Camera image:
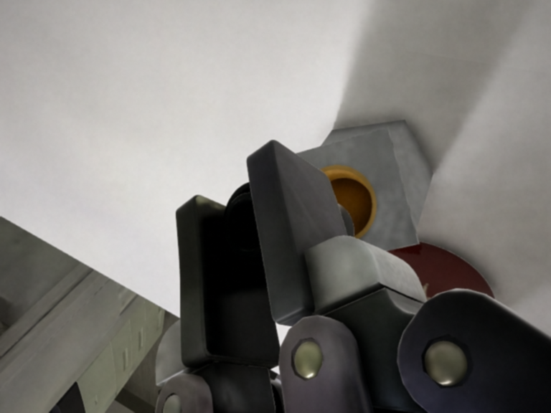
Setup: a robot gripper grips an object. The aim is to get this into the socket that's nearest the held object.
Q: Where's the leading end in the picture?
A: (328, 231)
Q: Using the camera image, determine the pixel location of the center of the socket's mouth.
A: (336, 204)
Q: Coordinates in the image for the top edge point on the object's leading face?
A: (328, 201)
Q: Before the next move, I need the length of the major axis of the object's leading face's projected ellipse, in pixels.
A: 61
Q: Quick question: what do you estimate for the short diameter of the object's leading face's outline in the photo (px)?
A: 51
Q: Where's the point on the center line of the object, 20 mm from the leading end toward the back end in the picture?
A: (284, 227)
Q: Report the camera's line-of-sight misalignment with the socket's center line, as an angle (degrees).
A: 8
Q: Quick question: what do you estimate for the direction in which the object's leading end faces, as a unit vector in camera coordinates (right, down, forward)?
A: [0.62, 0.09, 0.78]
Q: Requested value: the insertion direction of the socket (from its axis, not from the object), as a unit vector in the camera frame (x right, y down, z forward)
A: [0.26, 0.07, 0.96]
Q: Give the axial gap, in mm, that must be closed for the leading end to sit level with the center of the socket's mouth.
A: Hard to tell from nearly end-on: probably 11 to 25 mm. A look from the side would settle it.
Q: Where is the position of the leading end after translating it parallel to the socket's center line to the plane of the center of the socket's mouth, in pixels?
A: (336, 232)
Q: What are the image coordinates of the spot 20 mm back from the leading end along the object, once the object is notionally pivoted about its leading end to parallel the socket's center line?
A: (316, 230)
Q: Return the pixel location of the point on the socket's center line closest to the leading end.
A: (329, 200)
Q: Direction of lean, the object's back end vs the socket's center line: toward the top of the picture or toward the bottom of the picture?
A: Up
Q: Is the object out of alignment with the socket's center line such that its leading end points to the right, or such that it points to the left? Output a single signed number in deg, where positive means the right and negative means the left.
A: 23
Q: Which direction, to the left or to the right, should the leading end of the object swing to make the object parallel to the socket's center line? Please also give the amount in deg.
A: 23 degrees left
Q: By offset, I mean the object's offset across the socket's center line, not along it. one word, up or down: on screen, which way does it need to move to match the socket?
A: up
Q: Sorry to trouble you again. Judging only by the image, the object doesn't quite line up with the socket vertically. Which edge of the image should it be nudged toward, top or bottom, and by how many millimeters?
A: Top, 8.7 mm
